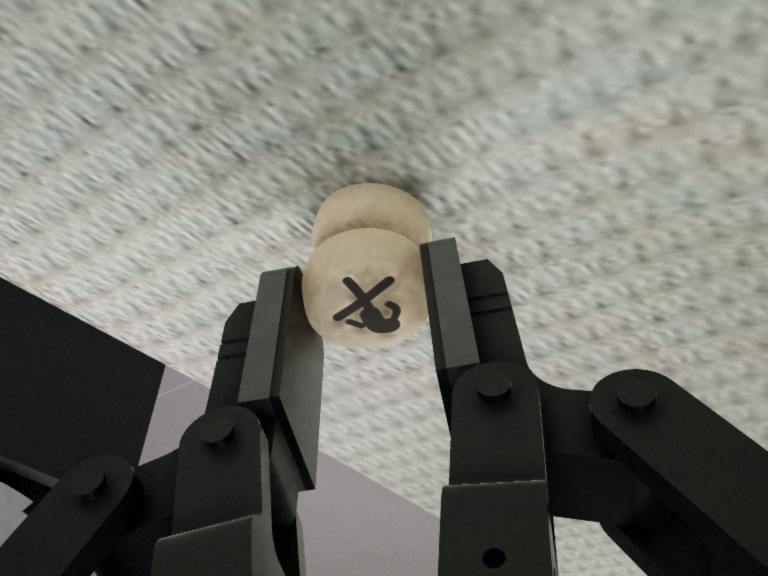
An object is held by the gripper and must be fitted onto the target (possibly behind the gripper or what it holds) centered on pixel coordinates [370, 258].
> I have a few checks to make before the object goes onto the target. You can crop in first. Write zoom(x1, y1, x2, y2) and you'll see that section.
zoom(260, 140, 480, 360)
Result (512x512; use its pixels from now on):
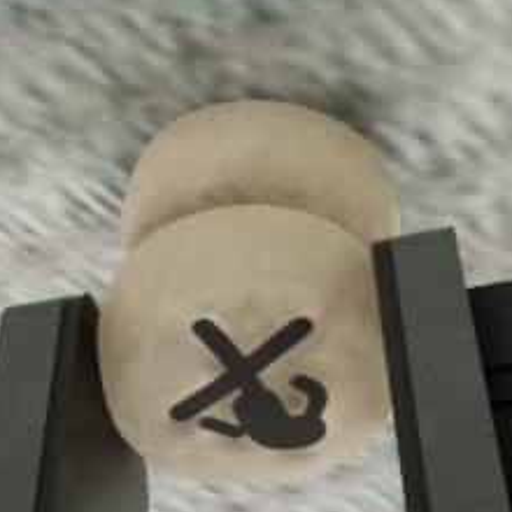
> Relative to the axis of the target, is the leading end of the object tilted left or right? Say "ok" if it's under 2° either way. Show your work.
Leading end at (246, 304)
10 mm back along its center line: (252, 390)
If it were straight, that would be at (236, 400)
The difference has a component of 14.6 px right
At about 12.43 px/mm, that's 14.6 / 12.43 = 1.2 mm
Its back end leans asin(1.2 / 10) = 7° that way, so its leading end points left
=> Left
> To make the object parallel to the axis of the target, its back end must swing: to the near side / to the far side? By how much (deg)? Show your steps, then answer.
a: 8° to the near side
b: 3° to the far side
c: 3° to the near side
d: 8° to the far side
If it were straight, the object would be seen about 52° from end-on
It's seen about 44° from end-on
Its back end leans 52 - 44 = 8° to the near side, so its leading end points to the far side
=> d
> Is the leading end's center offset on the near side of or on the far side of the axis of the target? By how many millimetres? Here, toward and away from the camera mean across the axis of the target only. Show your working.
Leading end at (246, 304), target at (256, 274)
Gap along the axis ≈ 8.0 mm
Pushed straight on, it lands at (254, 231)
Its miss has a component of 42.5 px to the near side
Scale that way ≈ 7.28 px/mm
Offset = 42.5 / 7.28 = 5.8 mm
=> 5.8 mm to the near side
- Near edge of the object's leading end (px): (255, 196)
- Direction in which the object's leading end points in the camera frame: [-0.06, -0.71, 0.70]
